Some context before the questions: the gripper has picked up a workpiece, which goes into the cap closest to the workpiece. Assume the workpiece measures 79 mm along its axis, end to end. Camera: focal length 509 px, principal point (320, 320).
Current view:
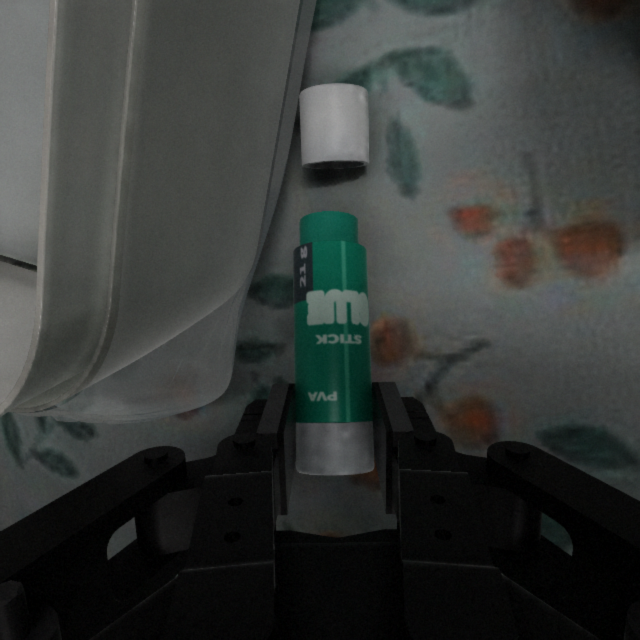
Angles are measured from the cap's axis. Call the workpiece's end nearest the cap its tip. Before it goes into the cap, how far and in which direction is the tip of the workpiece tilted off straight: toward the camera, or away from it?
20.0° away from the camera

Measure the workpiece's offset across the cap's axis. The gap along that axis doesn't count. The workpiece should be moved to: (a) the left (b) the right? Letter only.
b

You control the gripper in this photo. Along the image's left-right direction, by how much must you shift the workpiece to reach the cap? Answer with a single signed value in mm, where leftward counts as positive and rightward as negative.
-3 mm

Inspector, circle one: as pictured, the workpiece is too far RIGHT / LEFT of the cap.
Left

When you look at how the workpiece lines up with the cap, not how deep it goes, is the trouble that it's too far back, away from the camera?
No

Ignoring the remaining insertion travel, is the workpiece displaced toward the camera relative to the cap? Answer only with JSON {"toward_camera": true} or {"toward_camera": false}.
{"toward_camera": true}

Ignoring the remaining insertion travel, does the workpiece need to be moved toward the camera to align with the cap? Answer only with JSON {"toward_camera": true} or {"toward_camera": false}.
{"toward_camera": false}
